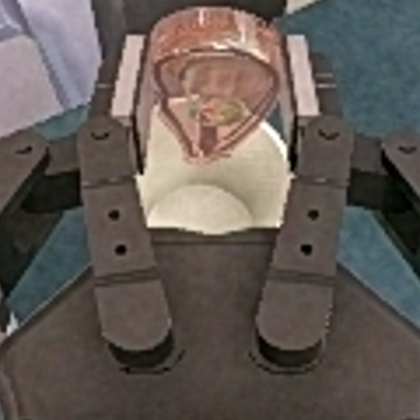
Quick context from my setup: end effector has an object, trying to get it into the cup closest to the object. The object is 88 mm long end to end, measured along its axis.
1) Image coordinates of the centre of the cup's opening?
[198, 179]

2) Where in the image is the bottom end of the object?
[198, 152]

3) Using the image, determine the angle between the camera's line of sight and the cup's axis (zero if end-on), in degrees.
22 degrees

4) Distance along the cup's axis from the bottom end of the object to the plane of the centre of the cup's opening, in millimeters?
Unclear at this size: about 3 to 31 mm. A closer look would settle it.

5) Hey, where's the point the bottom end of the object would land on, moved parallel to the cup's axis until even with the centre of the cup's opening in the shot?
[198, 167]

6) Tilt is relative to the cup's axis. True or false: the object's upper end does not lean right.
false

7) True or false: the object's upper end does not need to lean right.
true

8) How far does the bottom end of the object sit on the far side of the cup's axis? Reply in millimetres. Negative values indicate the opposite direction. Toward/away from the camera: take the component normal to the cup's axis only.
5.4

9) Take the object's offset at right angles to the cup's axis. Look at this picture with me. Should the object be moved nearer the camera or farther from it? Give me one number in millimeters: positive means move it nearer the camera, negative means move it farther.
+5.4 mm

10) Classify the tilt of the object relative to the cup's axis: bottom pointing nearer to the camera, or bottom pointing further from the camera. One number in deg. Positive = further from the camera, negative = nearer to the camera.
1
